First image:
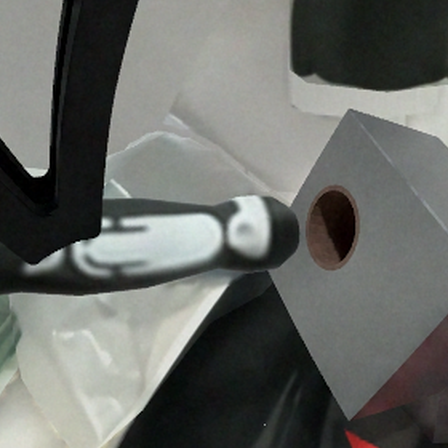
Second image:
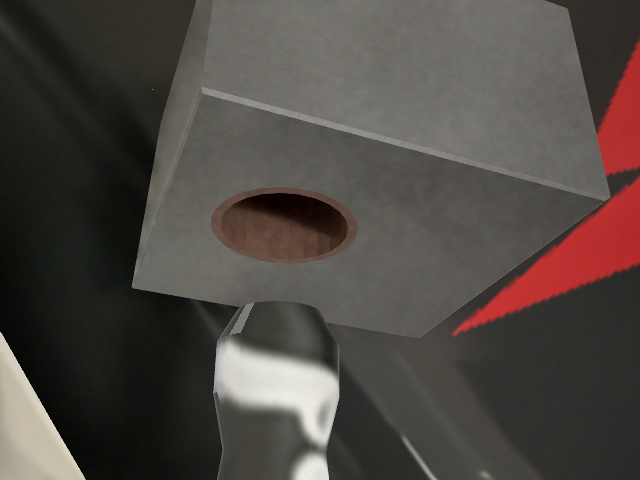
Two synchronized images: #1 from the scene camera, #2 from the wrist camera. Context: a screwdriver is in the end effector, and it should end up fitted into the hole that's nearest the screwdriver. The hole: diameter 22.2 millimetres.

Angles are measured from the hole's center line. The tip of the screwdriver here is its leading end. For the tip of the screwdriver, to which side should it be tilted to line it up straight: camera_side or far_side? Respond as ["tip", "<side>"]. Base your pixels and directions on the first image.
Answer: ["tip", "far_side"]

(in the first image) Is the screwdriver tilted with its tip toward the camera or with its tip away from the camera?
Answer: It's tilted 2° with its tip toward the camera.

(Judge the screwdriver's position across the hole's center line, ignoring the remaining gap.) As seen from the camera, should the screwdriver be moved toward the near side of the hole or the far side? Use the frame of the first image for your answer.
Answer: near

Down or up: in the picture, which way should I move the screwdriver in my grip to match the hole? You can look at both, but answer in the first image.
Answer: up

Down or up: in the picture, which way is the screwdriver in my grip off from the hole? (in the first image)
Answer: down
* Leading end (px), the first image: (286, 231)
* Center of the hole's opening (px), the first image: (330, 227)
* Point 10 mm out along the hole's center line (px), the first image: (303, 225)
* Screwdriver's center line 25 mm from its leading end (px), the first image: (203, 238)
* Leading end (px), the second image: (279, 313)
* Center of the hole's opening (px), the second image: (284, 228)
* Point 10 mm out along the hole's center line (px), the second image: (281, 279)
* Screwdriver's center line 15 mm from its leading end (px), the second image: (276, 404)
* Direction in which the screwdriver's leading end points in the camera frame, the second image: [0.01, -0.93, 0.37]
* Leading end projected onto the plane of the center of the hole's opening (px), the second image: (283, 235)
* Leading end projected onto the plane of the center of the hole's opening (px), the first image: (328, 234)
